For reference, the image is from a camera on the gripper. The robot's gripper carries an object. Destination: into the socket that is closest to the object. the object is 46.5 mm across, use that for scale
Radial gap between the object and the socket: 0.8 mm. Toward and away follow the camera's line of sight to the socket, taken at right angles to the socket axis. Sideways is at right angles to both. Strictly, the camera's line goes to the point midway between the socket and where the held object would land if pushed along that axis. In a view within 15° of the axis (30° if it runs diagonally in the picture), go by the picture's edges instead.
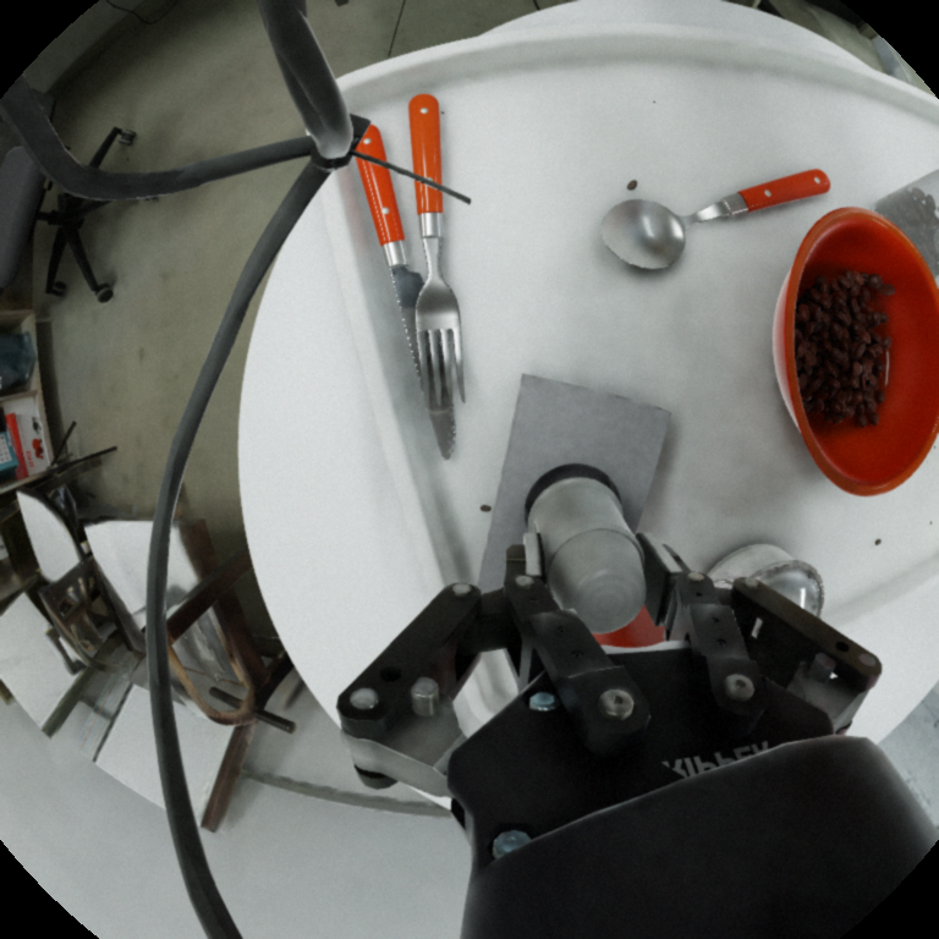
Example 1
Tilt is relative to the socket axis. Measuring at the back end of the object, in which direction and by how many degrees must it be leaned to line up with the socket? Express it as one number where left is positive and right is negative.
+1.5°
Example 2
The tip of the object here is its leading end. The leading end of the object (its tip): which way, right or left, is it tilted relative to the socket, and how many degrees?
Left, 1.5°
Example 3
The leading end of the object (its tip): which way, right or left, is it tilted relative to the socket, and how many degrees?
Left, 1.5°
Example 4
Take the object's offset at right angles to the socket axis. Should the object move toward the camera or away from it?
toward
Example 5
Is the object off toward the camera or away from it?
away
